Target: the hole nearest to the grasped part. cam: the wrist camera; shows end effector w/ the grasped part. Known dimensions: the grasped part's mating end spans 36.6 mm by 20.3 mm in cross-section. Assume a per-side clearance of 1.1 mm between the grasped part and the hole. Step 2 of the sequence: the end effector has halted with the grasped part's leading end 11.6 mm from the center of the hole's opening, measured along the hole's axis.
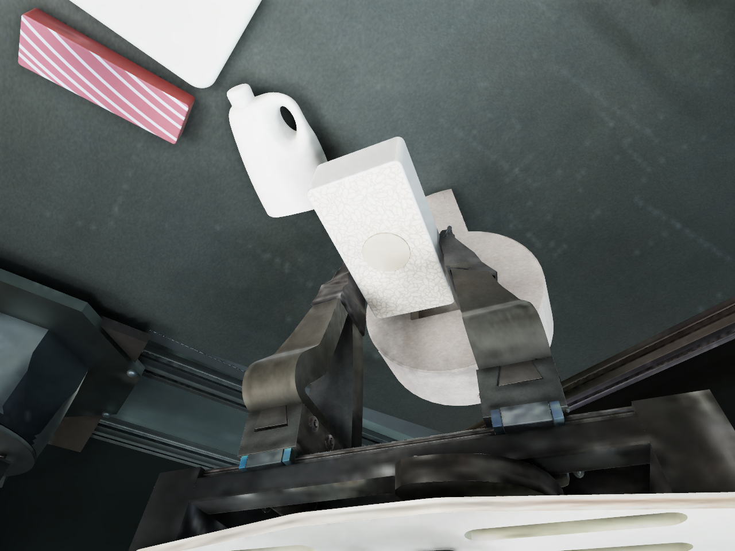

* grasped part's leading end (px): (415, 296)
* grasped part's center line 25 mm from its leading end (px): (396, 255)
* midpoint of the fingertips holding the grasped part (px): (401, 257)
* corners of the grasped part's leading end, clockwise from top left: (380, 289), (453, 272), (455, 304), (377, 320)
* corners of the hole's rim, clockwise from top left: (409, 285), (486, 266), (493, 301), (410, 320)
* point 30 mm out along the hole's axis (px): (430, 248)
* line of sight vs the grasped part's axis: 49 degrees
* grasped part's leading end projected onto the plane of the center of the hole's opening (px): (423, 311)
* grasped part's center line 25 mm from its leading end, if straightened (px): (396, 258)

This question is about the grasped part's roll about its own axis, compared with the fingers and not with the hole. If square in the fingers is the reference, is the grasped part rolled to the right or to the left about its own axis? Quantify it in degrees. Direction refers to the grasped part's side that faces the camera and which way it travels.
2 degrees left

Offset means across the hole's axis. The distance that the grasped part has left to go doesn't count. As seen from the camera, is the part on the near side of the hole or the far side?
near

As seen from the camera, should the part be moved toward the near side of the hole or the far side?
far

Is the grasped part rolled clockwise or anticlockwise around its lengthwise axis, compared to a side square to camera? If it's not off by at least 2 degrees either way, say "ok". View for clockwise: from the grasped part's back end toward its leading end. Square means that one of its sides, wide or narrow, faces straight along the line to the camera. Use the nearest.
clockwise

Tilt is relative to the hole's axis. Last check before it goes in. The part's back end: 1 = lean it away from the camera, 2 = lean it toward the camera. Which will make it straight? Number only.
2

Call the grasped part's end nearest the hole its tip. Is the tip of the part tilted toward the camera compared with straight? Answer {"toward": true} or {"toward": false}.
{"toward": true}
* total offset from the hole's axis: 15.1 mm
